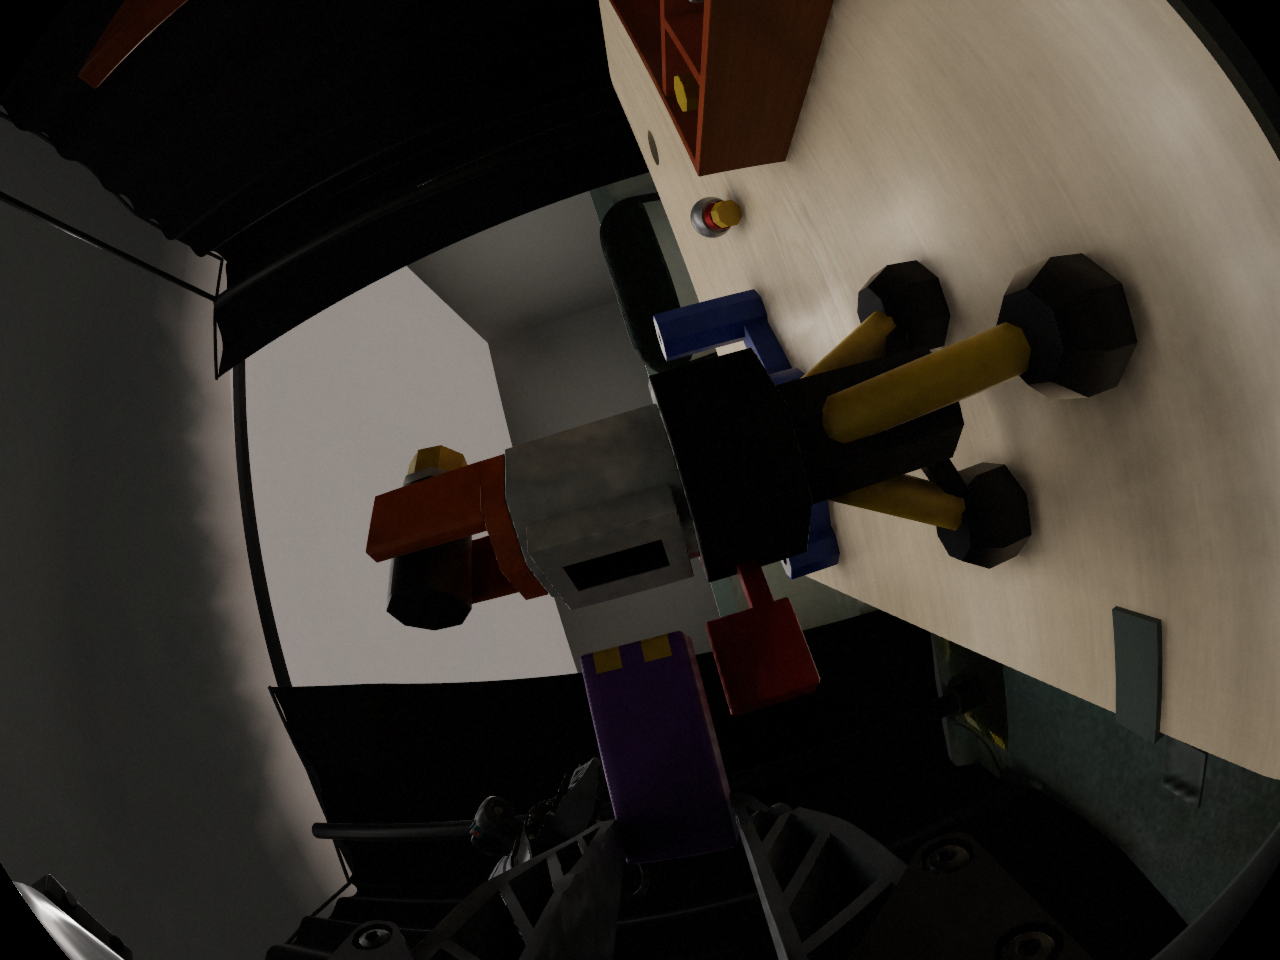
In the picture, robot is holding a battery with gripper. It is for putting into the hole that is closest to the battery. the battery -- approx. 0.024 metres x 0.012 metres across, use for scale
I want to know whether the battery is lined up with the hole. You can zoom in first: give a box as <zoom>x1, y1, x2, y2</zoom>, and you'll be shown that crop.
<zoom>280, 420, 820, 960</zoom>
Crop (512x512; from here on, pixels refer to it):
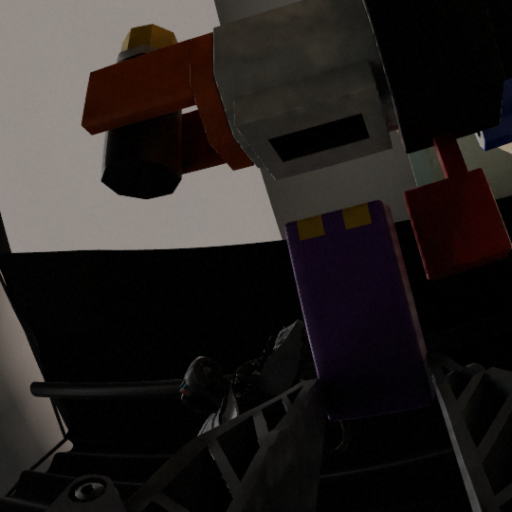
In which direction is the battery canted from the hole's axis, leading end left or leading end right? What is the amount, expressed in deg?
Left, 1°
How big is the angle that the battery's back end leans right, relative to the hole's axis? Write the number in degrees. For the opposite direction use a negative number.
1
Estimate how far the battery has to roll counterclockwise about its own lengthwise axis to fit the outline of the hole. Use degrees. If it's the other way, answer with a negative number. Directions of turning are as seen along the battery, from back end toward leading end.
-5
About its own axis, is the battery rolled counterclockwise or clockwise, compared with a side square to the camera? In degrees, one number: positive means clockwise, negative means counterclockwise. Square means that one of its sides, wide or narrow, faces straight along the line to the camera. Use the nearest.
-13
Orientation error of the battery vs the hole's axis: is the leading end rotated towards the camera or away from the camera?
Towards
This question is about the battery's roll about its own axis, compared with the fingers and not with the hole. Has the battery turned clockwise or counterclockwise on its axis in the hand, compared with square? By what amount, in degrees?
Counterclockwise, 5°
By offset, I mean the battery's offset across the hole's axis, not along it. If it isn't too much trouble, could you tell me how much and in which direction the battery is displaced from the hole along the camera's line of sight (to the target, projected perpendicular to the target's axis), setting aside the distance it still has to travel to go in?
1.9 mm toward the camera
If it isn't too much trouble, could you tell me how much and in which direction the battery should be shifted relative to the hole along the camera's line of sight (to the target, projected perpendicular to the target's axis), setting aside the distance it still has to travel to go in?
1.9 mm away from the camera
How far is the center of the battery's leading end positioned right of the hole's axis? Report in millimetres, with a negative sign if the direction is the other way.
0.4
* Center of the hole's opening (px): (320, 139)
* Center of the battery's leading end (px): (337, 213)
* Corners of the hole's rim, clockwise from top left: (266, 139), (361, 112), (370, 138), (282, 162)
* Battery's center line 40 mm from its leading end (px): (375, 373)
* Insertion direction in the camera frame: [-0.19, -0.73, 0.65]
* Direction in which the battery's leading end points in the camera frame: [-0.22, -0.88, 0.43]
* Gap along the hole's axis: 22.7 mm
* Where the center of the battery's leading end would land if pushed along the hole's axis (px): (320, 135)
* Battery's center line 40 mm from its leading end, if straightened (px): (373, 377)
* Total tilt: 15°
